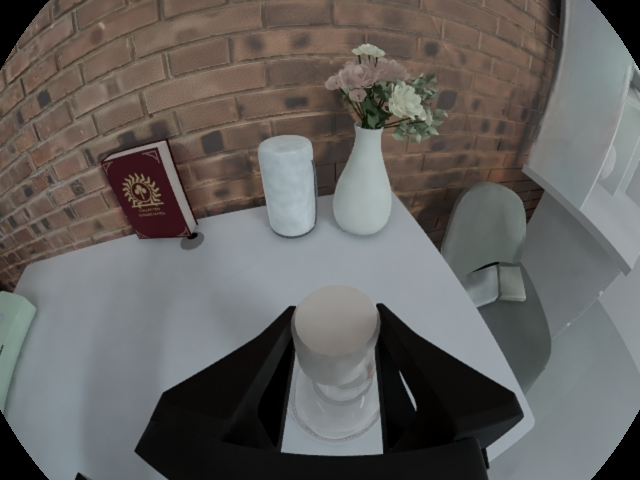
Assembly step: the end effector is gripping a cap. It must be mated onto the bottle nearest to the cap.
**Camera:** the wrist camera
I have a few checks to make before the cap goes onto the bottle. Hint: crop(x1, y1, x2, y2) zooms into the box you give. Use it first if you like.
crop(270, 270, 410, 410)
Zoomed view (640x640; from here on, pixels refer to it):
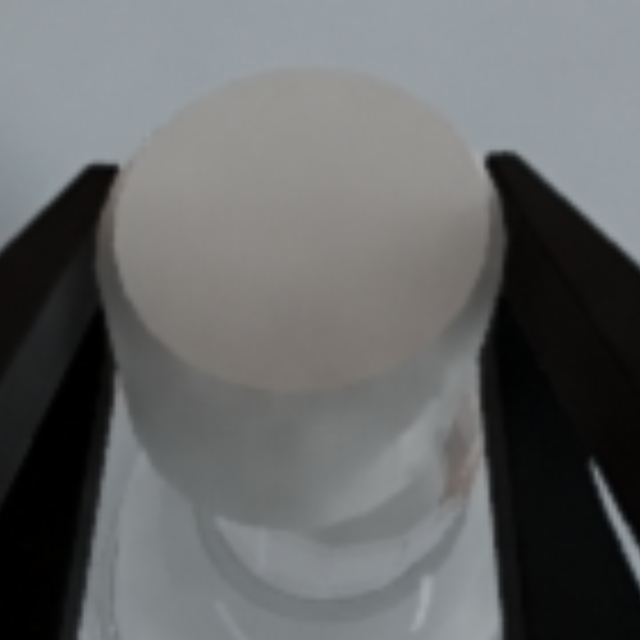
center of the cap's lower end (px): (295, 364)
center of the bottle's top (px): (346, 422)
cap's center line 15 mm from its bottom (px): (298, 297)
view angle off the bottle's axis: 18°
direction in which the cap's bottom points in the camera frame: [0.03, 0.77, 0.63]
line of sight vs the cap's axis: 26°
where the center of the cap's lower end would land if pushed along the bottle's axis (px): (293, 394)
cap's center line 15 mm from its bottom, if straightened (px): (299, 308)
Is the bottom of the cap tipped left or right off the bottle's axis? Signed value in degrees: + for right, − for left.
1
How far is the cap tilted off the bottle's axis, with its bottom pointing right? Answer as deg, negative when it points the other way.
1
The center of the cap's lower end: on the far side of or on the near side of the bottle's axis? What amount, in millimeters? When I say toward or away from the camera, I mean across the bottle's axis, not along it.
far side, 2.7 mm
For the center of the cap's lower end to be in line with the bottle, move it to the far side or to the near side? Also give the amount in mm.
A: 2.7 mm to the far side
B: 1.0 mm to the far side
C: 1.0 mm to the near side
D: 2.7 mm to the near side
D
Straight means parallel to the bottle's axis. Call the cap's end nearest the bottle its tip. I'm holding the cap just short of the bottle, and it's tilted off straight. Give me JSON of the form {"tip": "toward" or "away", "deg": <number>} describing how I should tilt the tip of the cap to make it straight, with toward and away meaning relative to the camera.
{"tip": "away", "deg": 5}
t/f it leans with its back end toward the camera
false
